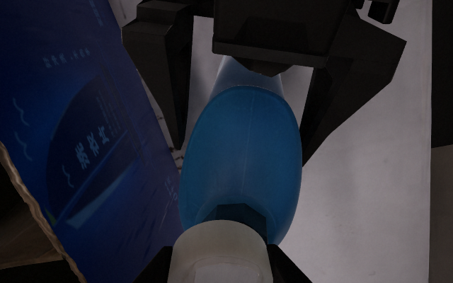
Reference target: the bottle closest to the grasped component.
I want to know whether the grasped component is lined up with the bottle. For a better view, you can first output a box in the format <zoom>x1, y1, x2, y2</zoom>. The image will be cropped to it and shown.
<zoom>150, 113, 320, 283</zoom>
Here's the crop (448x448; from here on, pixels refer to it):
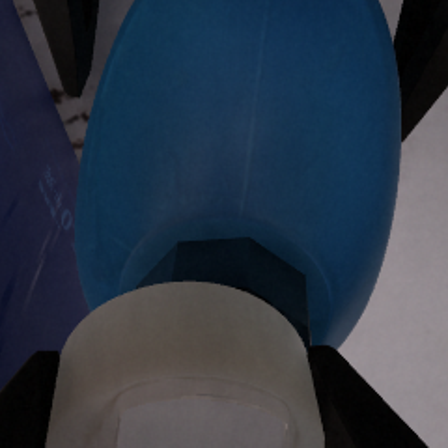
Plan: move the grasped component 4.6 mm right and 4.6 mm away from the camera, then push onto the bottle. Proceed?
Not yet. Tilt the grasped component's tail end 6 degrees left, pivoting on its leading end. Then make that move, and guide it straight on.
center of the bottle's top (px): (220, 361)
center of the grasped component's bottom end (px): (183, 378)
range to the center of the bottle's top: 12.1 cm
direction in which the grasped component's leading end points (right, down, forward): [-0.04, -0.45, 0.89]
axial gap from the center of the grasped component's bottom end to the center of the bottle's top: 8.4 mm
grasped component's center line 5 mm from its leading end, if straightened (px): (179, 410)
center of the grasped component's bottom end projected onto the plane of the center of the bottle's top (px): (189, 331)
